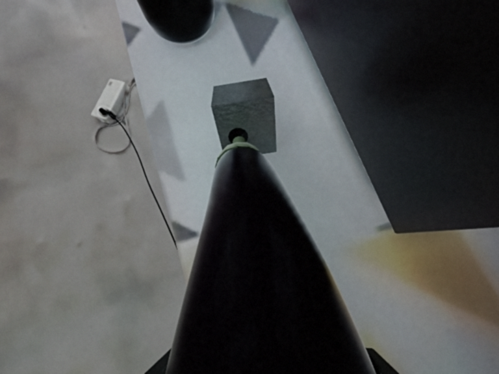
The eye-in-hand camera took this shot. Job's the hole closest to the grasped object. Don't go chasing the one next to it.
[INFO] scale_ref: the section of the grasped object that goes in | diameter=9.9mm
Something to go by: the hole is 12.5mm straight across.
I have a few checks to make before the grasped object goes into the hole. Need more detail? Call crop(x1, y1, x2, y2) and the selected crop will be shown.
crop(190, 80, 290, 180)
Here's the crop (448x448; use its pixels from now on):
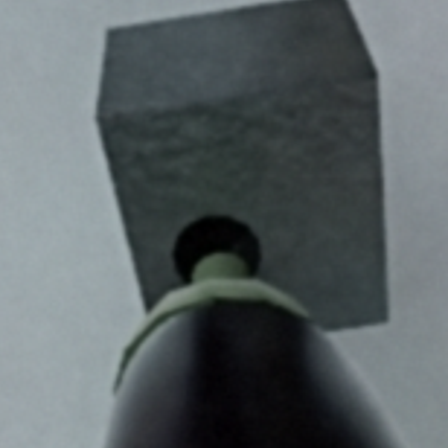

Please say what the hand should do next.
Shift the grasped object 2.8 mm to the near side. Then slide it straight in.
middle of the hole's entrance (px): (217, 255)
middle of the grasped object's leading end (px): (222, 278)
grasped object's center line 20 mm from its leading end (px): (226, 367)
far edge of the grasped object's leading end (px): (223, 304)
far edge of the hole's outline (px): (220, 294)
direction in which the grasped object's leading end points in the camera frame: [-0.06, -0.70, 0.71]
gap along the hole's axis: 1.5 mm
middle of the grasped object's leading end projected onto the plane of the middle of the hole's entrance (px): (221, 273)
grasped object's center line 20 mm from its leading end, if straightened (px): (228, 364)
